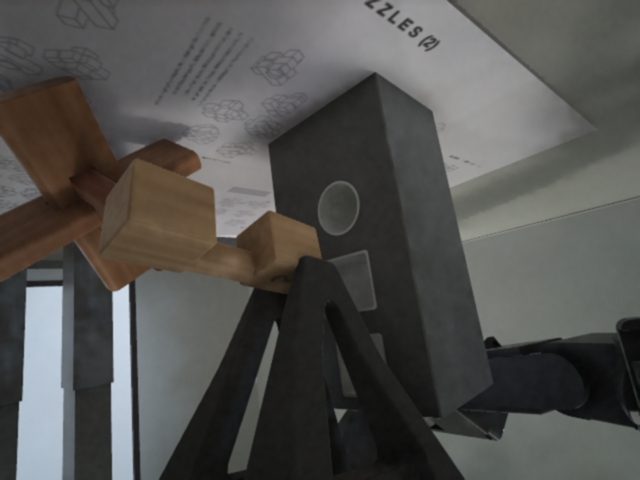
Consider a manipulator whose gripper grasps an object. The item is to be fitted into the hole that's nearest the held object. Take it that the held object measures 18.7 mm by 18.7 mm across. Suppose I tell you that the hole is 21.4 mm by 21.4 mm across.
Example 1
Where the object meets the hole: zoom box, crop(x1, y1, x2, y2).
crop(90, 80, 430, 420)
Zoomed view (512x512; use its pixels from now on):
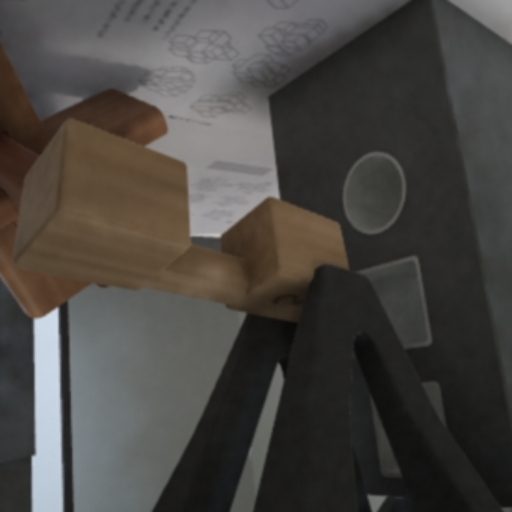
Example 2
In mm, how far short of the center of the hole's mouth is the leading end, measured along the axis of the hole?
27 mm
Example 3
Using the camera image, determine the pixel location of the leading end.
(320, 273)
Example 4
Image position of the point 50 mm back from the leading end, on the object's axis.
(112, 213)
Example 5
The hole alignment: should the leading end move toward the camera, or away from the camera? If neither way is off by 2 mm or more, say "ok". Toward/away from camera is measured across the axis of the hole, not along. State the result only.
ok
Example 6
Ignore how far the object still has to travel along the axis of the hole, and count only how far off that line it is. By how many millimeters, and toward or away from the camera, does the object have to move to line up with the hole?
1 mm away from the camera.
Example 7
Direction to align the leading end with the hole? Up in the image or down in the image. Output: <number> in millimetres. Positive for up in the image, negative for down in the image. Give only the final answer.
-9
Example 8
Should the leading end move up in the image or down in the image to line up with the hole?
Down
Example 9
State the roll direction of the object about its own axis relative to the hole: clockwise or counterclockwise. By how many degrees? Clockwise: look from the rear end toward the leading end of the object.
Counterclockwise, 15 deg
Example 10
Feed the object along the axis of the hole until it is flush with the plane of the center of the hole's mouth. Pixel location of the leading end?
(392, 274)
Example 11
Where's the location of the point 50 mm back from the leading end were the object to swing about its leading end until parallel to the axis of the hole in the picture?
(107, 268)
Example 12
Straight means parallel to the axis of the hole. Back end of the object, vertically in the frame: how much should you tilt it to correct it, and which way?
11°, down
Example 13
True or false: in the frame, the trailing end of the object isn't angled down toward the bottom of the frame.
True
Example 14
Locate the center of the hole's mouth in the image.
(390, 306)
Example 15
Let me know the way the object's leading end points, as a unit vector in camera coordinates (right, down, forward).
[0.69, 0.25, 0.68]
